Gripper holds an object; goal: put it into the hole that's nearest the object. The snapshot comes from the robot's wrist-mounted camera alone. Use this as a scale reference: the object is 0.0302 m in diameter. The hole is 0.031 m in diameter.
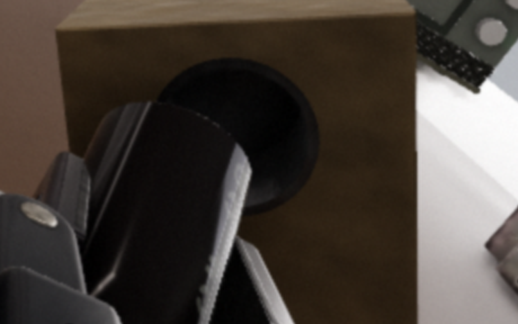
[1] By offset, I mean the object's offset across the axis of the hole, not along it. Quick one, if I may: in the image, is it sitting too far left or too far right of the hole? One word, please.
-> left

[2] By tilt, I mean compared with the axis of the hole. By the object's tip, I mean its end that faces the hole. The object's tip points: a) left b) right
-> b

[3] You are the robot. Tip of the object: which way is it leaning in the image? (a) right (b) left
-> a

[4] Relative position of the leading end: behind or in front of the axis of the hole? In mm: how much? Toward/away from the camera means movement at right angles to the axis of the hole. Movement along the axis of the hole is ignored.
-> in front, 1.1 mm

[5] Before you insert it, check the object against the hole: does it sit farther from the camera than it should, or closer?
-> Closer

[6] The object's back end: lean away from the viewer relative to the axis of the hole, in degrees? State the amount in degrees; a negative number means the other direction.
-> 28.5

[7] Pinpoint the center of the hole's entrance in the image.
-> (232, 139)

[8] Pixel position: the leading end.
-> (173, 154)

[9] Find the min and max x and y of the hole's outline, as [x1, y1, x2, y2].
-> [158, 67, 308, 207]

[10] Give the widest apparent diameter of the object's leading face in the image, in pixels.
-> 160 px

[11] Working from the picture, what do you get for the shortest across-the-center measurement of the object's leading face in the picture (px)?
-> 94 px

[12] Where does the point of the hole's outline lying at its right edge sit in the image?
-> (307, 154)

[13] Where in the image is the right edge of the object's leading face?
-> (251, 178)

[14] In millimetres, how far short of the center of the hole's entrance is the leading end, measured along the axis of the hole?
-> 15.0 mm

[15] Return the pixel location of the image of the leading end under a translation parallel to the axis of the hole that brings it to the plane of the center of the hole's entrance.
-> (182, 124)
